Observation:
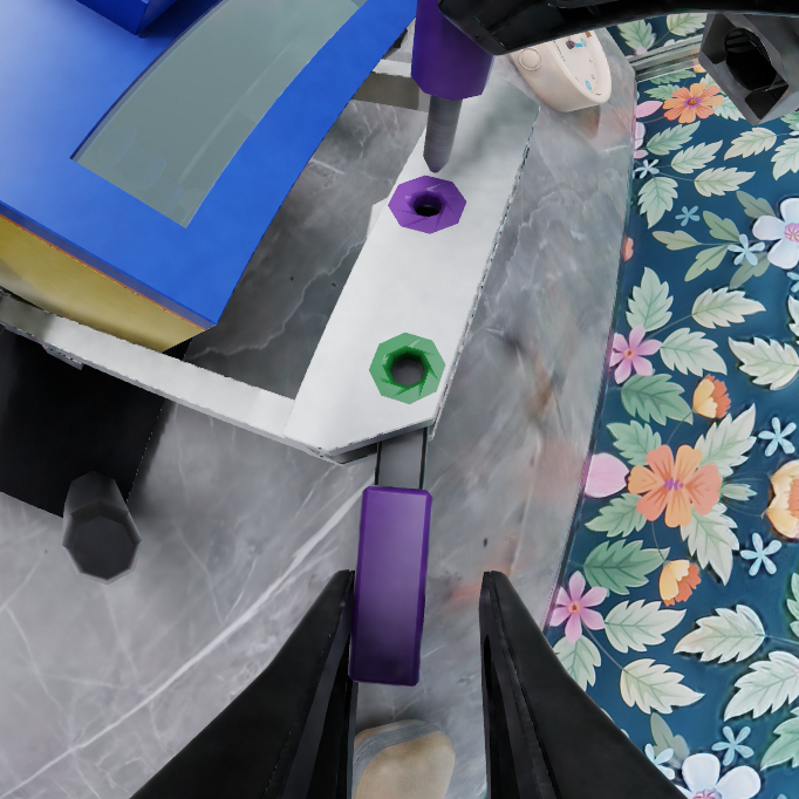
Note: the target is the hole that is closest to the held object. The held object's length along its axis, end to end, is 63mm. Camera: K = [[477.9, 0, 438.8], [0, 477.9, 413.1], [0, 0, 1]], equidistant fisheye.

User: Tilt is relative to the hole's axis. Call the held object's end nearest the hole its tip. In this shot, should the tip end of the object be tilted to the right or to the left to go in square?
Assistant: It should be tilted to the right.
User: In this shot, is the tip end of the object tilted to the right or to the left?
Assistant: It's tilted to the left.
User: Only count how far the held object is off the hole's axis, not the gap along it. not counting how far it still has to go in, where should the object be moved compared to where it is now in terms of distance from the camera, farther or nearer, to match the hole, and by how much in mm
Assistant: nearer, 4.3 mm
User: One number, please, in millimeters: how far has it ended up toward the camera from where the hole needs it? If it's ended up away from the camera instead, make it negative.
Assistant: -4.3 mm
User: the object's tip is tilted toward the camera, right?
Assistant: no
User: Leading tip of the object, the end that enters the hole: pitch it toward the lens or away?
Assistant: Toward the lens
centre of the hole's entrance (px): [427, 203]
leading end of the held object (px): [434, 169]
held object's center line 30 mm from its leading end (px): [451, 69]
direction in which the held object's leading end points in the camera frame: [-0.10, 0.16, 0.98]
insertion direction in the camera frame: [-0.02, 0.25, 0.97]
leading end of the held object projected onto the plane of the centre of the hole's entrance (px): [434, 189]
